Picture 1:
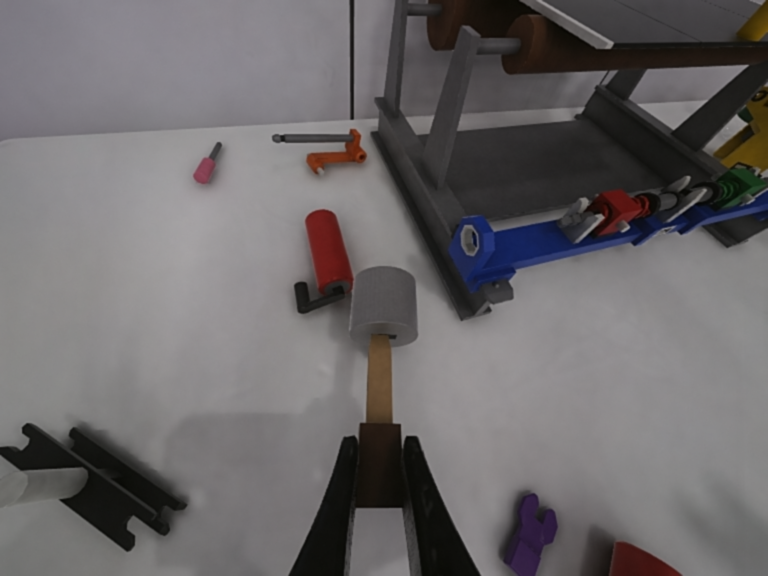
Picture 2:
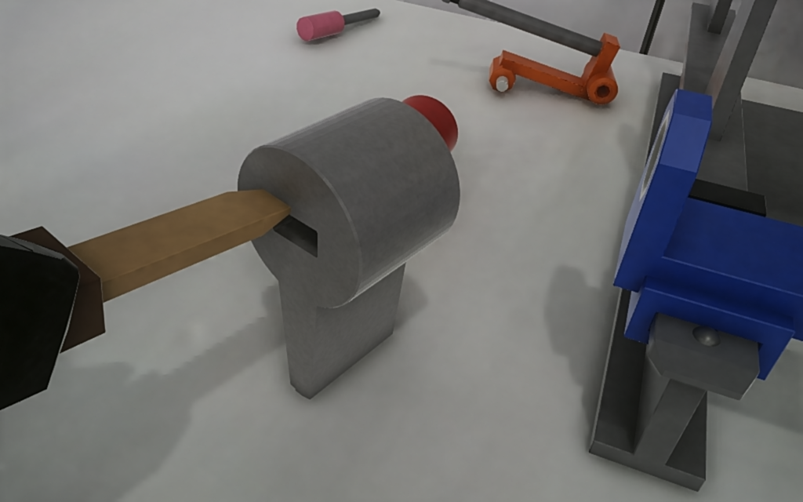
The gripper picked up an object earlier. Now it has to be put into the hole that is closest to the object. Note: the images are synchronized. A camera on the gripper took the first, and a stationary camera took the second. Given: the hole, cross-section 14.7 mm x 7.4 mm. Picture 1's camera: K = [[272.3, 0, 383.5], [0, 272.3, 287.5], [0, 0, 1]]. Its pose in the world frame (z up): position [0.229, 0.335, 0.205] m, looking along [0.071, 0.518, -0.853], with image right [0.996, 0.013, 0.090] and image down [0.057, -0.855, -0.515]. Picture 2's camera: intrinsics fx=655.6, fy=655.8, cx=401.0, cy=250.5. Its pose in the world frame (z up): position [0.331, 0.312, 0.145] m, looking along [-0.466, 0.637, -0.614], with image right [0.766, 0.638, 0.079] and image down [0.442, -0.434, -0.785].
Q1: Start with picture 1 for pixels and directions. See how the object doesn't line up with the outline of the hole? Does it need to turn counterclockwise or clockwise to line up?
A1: counterclockwise
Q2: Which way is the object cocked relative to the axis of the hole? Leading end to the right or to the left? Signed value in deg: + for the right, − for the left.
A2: -1
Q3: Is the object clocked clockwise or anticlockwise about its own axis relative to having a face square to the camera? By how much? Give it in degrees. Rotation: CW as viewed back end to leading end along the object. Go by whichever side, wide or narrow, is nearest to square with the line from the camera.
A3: 7° clockwise
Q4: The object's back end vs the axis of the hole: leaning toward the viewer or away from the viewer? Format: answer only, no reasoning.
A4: Toward
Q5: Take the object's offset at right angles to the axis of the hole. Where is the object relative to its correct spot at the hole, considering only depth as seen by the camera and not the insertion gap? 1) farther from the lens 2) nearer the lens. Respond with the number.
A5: 2
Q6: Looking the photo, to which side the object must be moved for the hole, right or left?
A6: Right
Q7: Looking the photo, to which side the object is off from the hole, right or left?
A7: Left
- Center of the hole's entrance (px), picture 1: (383, 336)
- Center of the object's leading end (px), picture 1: (379, 335)
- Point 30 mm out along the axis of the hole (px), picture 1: (382, 391)
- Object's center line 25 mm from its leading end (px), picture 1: (379, 380)
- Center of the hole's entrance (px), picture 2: (294, 231)
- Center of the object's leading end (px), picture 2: (277, 201)
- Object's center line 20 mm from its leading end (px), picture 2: (200, 230)
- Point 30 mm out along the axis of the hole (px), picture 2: (180, 294)
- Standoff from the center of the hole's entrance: 2.2 mm
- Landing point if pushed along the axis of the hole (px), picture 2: (284, 197)
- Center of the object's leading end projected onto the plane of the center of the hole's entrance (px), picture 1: (379, 331)
